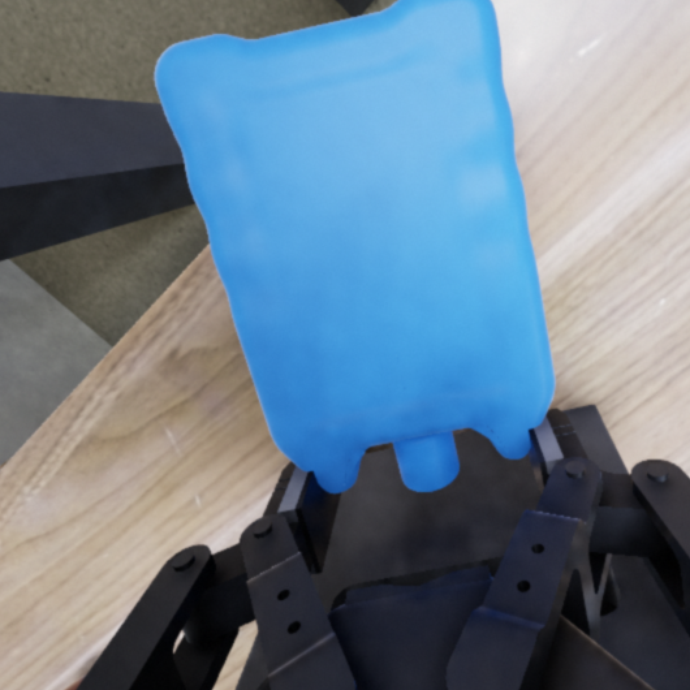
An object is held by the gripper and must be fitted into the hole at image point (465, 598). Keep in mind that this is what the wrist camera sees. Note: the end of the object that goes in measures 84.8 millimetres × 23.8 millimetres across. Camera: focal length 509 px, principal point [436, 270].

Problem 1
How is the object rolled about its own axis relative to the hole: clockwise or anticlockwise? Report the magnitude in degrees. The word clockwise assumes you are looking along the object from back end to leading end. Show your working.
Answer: Across its leading end, its midline runs from [402, 478] to [460, 467]
Matched to the hole, that would run from [402, 477] to [460, 469]
So it's rolled about 3° anticlockwise
Final answer: Anticlockwise, 3°

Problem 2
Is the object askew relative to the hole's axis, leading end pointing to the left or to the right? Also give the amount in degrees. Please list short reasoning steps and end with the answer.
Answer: Leading end at [431, 473]
50 mm back along its center line: [398, 334]
If it were straight, that would be at [387, 337]
The difference has a component of 11.3 px to the right
At about 3.31 px/mm, that's 11.3 / 3.31 = 3.4 mm
Its back end leans asin(3.4 / 50) = 4° that way, so its leading end points to the left
Final answer: Left, 4°

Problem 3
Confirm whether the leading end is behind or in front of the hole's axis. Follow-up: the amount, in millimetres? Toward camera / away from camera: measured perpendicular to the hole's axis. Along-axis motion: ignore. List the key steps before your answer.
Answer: Leading end at [431, 473], hole at [465, 598]
Gap along the axis ≈ 24.2 mm
Pushed straight in, it lands at [450, 532]
Its miss has a component of 66.6 px away from the viewer
Scale that way ≈ 2.5 px/mm
Offset = 66.6 / 2.5 = 26.6 mm
Final answer: Behind, 26.6 mm

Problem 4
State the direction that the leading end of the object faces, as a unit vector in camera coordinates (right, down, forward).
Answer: [0.20, 0.95, 0.25]

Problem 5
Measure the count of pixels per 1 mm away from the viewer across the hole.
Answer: 3.0

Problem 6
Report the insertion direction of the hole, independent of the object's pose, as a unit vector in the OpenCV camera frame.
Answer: [0.27, 0.93, 0.25]

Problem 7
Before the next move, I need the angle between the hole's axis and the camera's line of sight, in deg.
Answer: 43°
